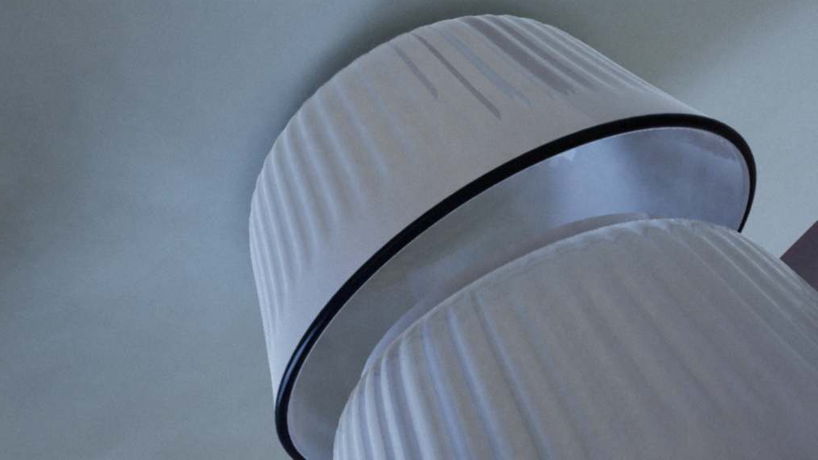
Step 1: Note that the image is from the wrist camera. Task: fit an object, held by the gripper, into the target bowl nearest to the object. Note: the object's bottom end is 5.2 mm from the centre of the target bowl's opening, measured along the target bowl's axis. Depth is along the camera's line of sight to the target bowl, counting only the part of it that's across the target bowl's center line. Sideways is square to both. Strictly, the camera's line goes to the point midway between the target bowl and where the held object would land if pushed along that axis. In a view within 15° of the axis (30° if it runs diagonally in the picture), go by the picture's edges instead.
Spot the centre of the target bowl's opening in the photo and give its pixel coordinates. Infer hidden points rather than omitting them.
[529, 324]
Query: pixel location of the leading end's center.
[528, 328]
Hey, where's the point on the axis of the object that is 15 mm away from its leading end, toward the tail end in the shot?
[562, 393]
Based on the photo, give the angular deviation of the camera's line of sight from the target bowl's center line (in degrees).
66
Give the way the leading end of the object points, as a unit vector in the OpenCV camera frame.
[-0.37, -0.77, 0.52]
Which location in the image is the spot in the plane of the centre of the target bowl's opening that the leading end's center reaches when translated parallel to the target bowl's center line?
[515, 308]
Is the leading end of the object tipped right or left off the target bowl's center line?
Right
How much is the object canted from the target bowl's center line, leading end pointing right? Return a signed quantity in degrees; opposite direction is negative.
5
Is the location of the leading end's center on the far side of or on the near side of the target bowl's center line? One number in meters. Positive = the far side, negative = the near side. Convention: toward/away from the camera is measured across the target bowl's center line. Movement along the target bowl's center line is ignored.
-0.0105
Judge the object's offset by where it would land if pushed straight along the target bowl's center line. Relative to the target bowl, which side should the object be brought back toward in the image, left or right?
Right
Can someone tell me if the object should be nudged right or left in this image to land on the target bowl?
It should be nudged right.
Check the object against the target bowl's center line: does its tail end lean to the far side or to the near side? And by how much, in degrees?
1 degree to the far side
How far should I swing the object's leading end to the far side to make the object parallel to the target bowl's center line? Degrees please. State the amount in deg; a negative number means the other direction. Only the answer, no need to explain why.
1
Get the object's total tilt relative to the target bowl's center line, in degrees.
6
